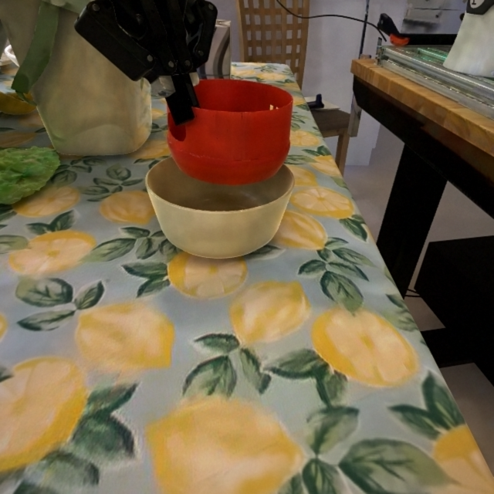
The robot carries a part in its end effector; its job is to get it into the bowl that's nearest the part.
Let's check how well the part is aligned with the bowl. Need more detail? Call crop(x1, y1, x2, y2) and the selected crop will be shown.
crop(90, 10, 360, 280)
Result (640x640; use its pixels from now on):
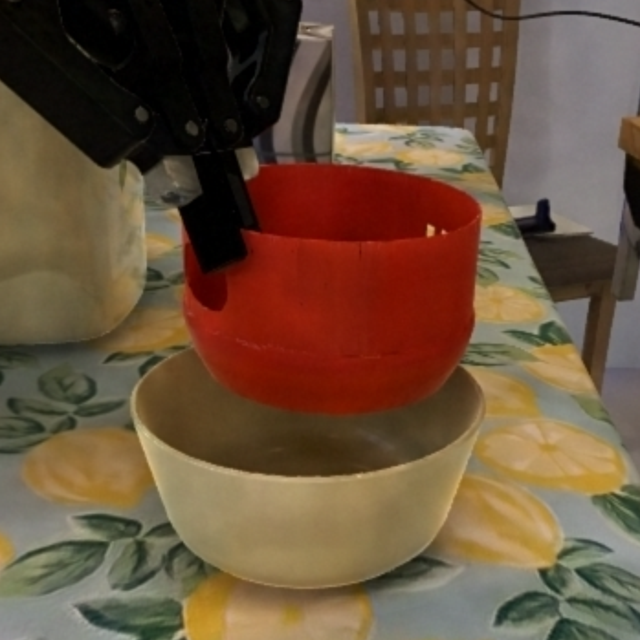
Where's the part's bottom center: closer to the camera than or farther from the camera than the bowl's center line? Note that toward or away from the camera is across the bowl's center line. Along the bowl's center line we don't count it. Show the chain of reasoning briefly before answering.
Bottom at (329, 361), bowl at (310, 392)
Gap along the axis ≈ 2.0 mm
Pushed straight in, it lands at (329, 365)
Its miss has a component of 27.3 px farther from the camera
Scale that way ≈ 0.96 px/mm
Offset = 27.3 / 0.96 = 28.4 mm
=> farther
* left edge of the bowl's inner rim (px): (137, 390)
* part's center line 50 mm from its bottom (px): (331, 246)
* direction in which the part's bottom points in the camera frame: [-0.05, 0.82, 0.57]
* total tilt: 1°
